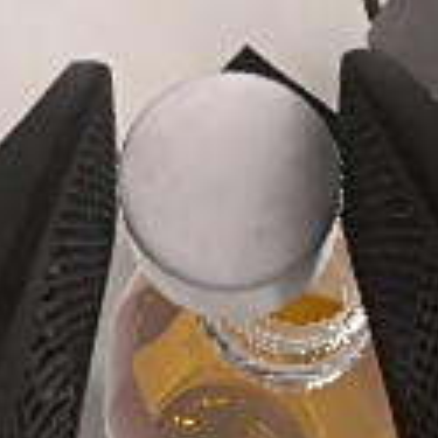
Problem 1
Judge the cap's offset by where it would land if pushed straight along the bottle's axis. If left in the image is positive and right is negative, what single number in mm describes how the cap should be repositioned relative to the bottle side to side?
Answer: -9.4 mm

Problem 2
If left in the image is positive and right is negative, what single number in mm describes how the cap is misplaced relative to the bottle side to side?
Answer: +9.4 mm

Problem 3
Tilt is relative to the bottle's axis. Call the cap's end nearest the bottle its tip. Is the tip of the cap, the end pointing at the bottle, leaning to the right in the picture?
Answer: Yes

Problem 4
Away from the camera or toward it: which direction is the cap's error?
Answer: Away from the camera.

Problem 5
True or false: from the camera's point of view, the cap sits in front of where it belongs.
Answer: False

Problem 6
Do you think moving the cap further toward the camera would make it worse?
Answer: No
